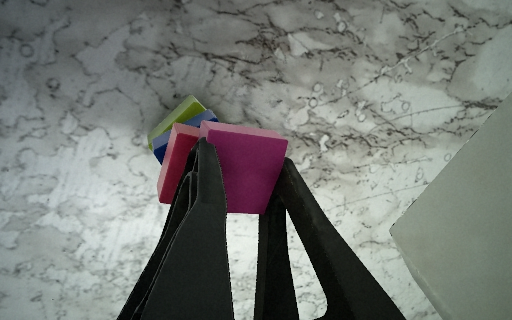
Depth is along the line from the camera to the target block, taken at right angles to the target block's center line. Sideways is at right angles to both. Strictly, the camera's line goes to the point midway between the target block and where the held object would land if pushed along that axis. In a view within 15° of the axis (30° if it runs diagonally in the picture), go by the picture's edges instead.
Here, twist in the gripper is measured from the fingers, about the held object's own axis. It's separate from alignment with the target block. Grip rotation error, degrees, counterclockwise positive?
+6.9°

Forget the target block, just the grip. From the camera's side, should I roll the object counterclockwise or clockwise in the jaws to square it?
clockwise

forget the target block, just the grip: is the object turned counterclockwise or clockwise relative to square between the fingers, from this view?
counterclockwise

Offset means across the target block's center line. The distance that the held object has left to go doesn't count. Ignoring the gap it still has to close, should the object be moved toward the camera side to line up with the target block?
No

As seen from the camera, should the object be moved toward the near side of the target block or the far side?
far

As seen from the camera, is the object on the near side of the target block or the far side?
near

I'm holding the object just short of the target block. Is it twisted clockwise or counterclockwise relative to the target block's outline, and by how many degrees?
Counterclockwise, 5.7 degrees.

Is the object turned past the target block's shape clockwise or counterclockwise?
counterclockwise

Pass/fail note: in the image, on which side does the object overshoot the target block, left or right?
Right

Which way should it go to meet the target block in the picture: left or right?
Left
